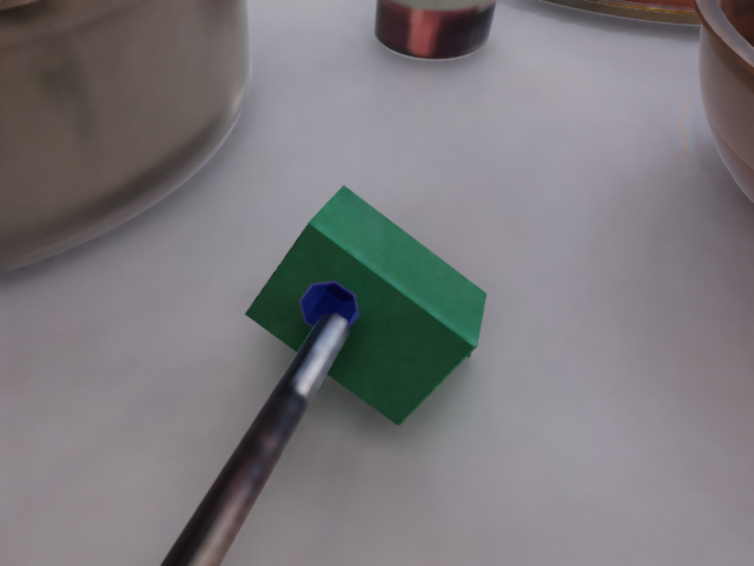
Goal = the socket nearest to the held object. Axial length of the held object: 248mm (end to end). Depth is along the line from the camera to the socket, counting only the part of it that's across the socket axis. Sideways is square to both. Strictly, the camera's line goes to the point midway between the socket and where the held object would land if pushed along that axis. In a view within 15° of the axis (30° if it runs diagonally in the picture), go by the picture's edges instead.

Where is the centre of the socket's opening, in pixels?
[329, 308]

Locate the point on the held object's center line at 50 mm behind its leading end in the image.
[241, 479]

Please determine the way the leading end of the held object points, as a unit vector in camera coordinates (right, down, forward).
[0.24, -0.43, 0.87]

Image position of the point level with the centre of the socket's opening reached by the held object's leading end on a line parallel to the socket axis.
[335, 324]

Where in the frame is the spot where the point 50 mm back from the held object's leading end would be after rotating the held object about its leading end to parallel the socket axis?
[244, 476]

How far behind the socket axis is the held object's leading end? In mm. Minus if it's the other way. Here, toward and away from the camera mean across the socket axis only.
2.8

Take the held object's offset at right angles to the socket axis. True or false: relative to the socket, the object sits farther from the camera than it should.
True

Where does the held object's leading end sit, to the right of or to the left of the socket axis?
Right

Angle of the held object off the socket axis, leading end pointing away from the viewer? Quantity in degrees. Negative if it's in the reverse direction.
-1

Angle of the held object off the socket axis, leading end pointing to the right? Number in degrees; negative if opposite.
0
